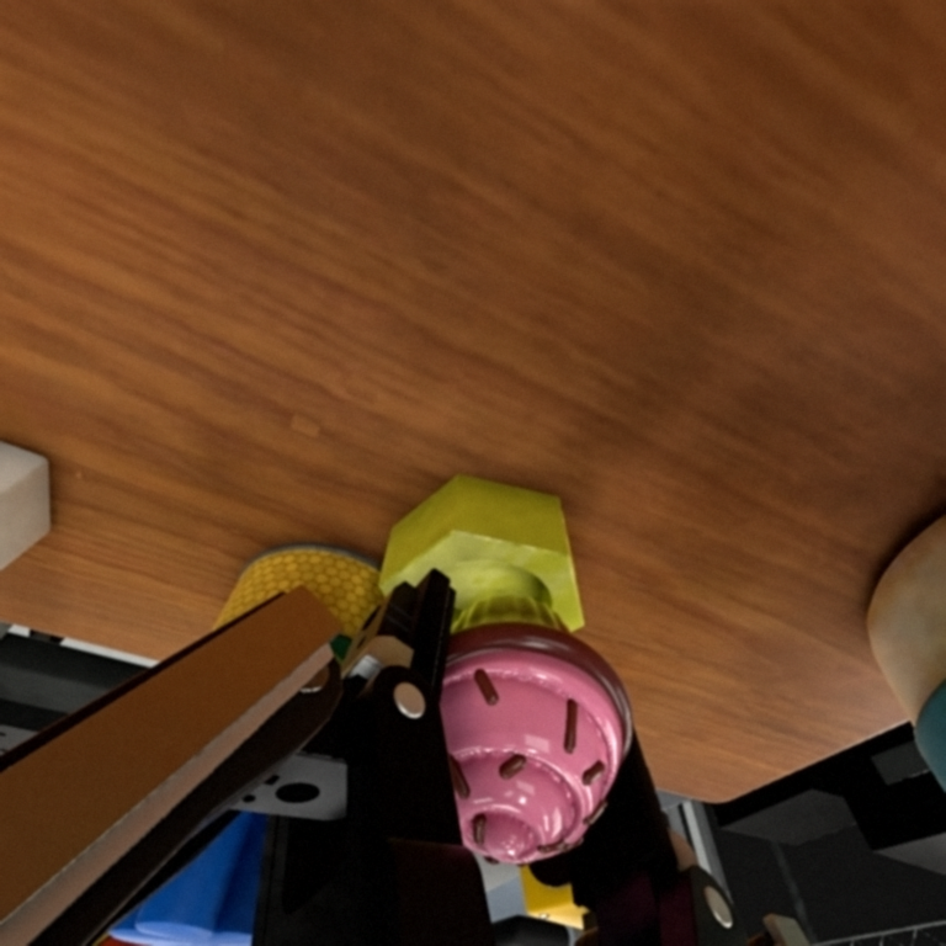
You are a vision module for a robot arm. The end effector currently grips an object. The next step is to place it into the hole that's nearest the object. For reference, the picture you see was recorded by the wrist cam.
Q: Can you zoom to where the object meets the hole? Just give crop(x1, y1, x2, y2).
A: crop(260, 380, 810, 930)
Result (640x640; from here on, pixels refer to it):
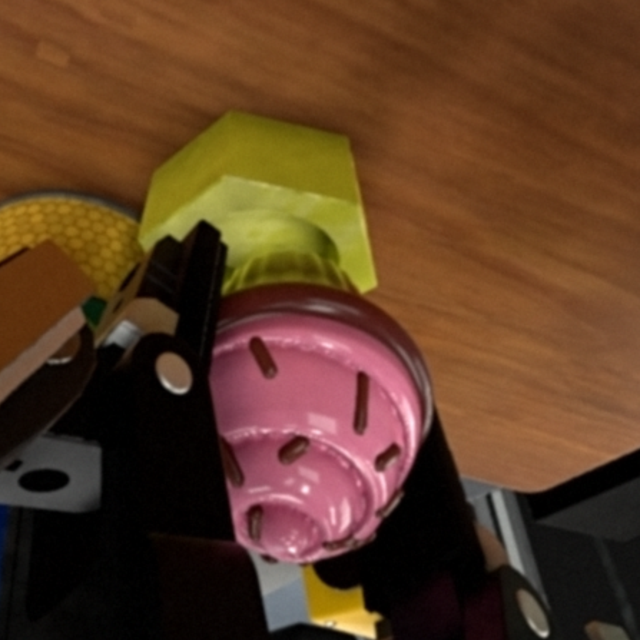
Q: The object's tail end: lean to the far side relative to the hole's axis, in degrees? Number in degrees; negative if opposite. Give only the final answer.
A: -17
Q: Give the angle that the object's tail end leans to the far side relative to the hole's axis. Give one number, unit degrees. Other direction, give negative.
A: -17
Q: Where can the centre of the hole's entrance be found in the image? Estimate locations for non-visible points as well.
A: (260, 264)
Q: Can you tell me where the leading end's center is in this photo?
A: (290, 308)
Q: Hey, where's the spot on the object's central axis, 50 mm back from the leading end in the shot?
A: (295, 535)
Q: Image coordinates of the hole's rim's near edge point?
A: (258, 209)
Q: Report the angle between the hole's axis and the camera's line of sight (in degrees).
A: 53°
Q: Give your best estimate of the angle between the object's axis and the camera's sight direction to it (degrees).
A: 39°
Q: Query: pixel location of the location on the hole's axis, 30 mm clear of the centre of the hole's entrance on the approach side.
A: (258, 382)
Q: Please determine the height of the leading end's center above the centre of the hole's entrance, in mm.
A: 12.6 mm
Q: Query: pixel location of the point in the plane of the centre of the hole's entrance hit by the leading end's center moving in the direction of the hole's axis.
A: (289, 263)
